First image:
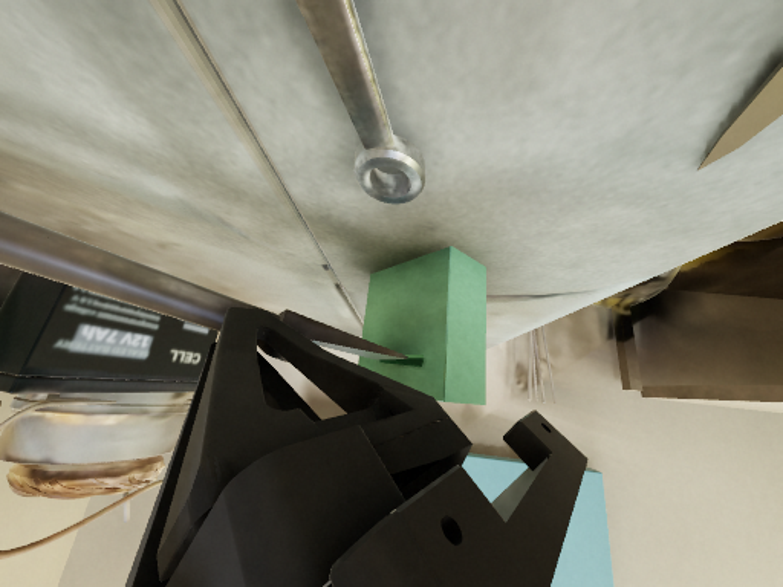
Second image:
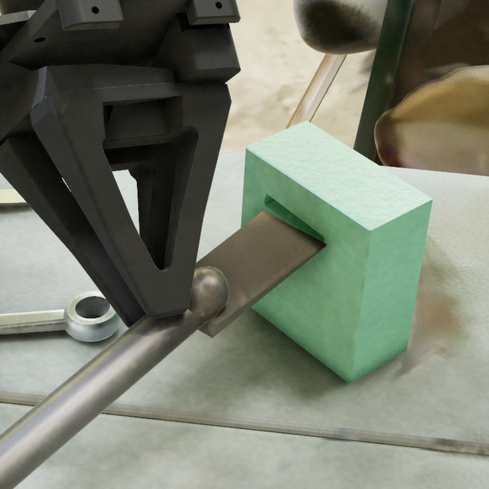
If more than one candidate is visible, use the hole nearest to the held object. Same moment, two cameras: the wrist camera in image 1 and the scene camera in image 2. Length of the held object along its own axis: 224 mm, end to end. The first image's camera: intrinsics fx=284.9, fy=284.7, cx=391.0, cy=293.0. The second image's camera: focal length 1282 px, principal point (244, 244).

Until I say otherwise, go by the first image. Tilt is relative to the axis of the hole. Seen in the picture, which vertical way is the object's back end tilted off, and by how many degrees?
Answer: Up, 6°

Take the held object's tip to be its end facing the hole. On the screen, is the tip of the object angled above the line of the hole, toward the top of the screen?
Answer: No

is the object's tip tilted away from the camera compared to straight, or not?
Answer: no

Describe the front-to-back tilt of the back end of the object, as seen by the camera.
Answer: Leaning away from the camera

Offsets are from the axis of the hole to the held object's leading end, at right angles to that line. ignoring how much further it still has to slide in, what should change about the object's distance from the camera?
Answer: make it closer

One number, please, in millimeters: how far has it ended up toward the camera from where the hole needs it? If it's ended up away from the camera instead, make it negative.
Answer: -3.9 mm

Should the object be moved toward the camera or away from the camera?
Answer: toward the camera
